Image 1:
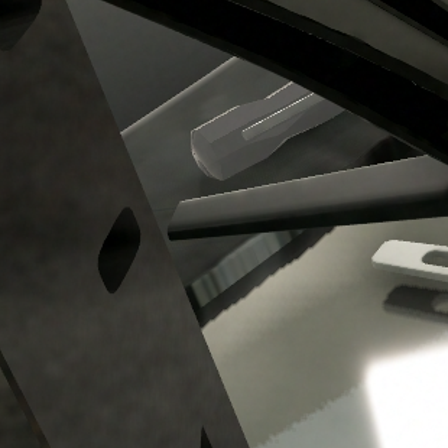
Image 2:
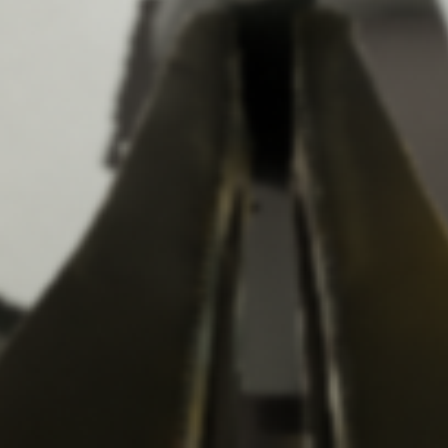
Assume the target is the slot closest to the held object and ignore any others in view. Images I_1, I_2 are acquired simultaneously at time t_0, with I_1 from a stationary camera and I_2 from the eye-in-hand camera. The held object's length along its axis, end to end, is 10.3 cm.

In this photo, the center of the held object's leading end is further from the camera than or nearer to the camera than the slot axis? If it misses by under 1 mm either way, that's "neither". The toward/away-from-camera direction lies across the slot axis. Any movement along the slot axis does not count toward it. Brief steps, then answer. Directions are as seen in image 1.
Image 1: leading end at [176, 220], slot at [119, 249]
Image 2: leading end at [272, 387], slot at [307, 415]
Let g be the gap along the axis, d the offset away from image 1's camera, and s the offset downward in image 1
s ≈ -2.5 mm
In image 1 it looks 7.2 mm out along the axis: 0.89 g + 0.45 d = 7.2
In image 2 it looks -4.2 mm across the axis (right is positive): -0.87 d + 0.49 s = -4.2
Solving: g = 6.4 mm, d = 3.4 mm
=> Further
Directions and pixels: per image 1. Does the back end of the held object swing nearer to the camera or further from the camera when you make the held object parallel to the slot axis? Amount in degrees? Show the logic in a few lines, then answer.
Leading end at [176, 220]
30 mm back along its center line: [425, 185]
If it were straight, that would be at [424, 186]
The difference has a component of 1.4 px further from the camera
At about 2.23 px/mm, that's 1.4 / 2.23 = 0.6 mm
Its back end leans asin(0.6 / 30) = 1° that way, so its leading end points nearer to the camera
=> Nearer, 1°
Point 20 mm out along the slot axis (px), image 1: [274, 229]
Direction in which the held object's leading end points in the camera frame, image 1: [-0.86, 0.09, 0.51]
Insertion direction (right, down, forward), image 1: [-0.85, 0.09, 0.52]
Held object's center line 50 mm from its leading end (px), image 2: [264, 54]
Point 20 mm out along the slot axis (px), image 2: [311, 312]
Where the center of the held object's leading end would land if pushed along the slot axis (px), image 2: [272, 417]
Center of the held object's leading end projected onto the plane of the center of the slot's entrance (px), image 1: [129, 227]
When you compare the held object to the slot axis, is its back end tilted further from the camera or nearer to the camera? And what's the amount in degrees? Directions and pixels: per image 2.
Further, 1°
